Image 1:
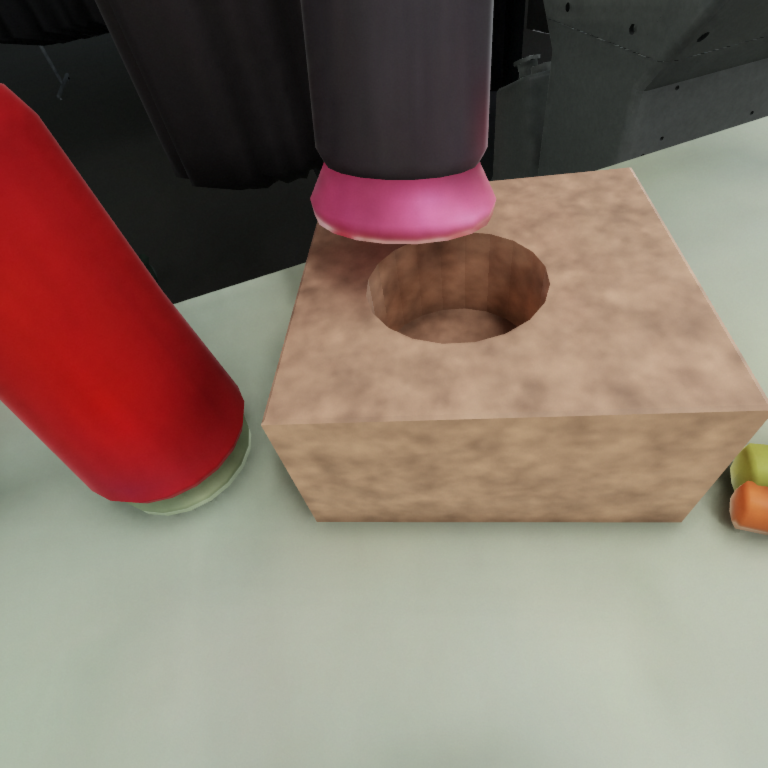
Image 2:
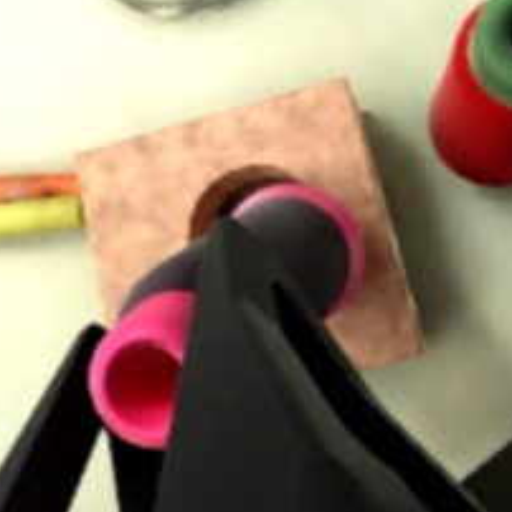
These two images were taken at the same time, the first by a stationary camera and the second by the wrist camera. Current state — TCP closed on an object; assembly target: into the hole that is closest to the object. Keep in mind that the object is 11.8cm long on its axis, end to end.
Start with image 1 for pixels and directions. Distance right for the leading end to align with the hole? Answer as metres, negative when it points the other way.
+0.011
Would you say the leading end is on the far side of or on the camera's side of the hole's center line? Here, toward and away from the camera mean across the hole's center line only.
far side
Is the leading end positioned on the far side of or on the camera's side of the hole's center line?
far side
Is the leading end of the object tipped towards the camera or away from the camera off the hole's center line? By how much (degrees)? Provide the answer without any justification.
towards, 11.1°
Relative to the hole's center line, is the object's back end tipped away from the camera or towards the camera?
away
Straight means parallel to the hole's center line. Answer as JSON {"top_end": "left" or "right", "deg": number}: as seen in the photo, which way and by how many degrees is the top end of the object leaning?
{"top_end": "right", "deg": 6.4}
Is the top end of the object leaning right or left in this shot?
Right.
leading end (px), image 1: (402, 210)
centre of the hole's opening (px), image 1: (455, 281)
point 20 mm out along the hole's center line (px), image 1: (453, 200)
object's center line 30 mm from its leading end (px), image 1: (404, 50)
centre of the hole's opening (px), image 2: (256, 232)
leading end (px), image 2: (293, 253)
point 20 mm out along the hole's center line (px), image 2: (241, 226)
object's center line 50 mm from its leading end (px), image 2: (246, 292)
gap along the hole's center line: 0.013 m
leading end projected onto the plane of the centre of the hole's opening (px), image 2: (300, 255)
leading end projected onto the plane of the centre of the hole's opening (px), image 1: (408, 259)
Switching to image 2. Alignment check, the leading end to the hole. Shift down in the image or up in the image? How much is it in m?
up, 0.007 m
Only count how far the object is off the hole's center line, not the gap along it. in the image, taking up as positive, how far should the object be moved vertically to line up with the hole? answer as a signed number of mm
+7 mm
